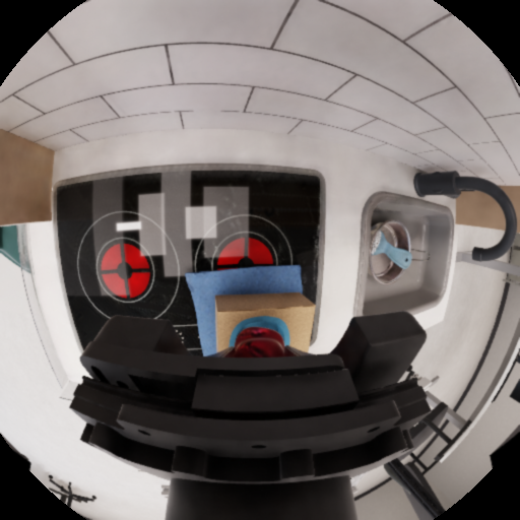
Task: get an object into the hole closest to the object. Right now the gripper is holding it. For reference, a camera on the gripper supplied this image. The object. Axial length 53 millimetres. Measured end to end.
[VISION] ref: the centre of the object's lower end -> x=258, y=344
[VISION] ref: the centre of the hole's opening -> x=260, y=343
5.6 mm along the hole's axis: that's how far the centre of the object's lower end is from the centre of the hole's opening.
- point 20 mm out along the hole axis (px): x=266, y=357
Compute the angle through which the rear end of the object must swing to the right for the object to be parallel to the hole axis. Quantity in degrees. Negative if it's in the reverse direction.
+14.5
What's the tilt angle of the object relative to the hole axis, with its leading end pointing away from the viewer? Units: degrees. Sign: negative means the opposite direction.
-0.9
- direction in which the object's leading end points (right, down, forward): [-0.01, -0.29, 0.96]
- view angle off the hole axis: 35.9 deg
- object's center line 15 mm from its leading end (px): x=258, y=356
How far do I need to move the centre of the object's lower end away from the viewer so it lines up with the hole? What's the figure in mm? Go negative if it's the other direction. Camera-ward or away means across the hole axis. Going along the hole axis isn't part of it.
+3.7
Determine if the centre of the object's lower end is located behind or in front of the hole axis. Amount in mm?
in front, 3.7 mm
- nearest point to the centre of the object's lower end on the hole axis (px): x=261, y=347
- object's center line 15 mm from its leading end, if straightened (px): x=263, y=355
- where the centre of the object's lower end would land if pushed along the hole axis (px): x=257, y=341
